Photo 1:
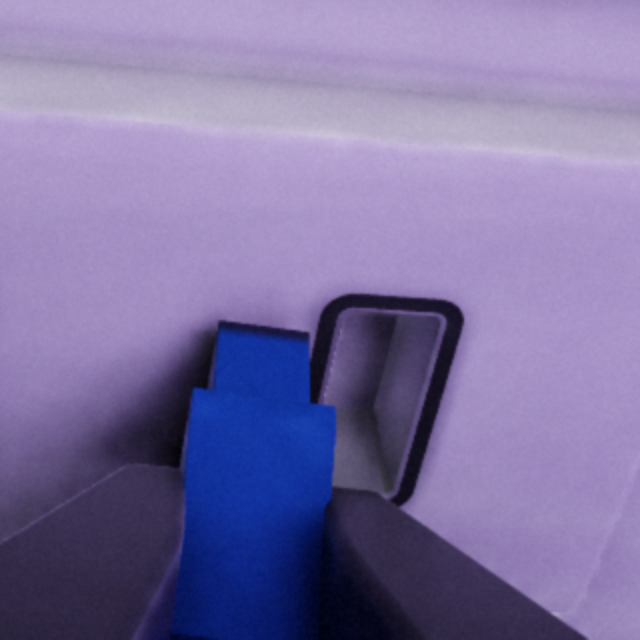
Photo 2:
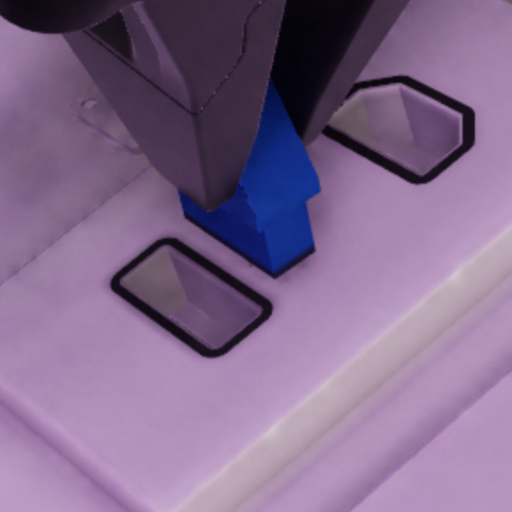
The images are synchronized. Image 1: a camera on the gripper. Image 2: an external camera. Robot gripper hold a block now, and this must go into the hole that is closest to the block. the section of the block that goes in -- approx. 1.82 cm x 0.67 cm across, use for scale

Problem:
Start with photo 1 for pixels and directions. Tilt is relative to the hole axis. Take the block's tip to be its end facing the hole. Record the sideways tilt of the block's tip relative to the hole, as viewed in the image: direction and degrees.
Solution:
Right, 6°

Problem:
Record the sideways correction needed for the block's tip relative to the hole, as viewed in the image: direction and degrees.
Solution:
Left, 6°

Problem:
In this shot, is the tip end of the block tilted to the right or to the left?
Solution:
It's tilted to the right.

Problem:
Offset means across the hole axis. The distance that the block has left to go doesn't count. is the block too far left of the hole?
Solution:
yes

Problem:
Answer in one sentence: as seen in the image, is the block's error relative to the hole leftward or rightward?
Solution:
Its error is leftward.

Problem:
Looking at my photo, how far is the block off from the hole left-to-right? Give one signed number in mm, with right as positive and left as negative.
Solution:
-10 mm

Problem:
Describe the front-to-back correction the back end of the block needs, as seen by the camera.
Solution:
Leaning away from the camera

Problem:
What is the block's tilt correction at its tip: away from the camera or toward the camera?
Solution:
The tip needs 3° toward the camera.

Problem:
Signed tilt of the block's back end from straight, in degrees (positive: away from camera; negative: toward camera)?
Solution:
-3°

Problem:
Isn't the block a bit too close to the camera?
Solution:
Yes

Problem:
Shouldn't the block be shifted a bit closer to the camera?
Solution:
No

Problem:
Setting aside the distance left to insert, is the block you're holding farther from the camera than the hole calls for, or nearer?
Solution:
Nearer
